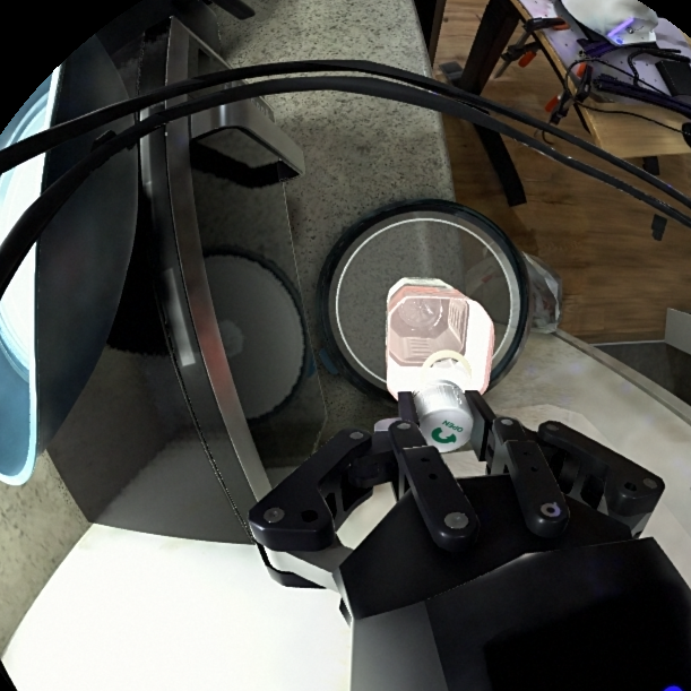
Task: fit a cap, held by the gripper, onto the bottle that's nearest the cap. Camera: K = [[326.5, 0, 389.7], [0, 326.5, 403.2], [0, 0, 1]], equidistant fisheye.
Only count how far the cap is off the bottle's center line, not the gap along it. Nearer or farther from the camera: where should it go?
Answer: nearer
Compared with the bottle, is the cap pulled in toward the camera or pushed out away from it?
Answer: Pushed out
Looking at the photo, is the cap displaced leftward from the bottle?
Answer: Yes
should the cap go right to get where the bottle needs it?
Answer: yes
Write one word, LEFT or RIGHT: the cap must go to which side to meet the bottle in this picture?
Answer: RIGHT
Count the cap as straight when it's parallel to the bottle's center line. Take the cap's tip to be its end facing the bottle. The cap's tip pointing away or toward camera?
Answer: toward
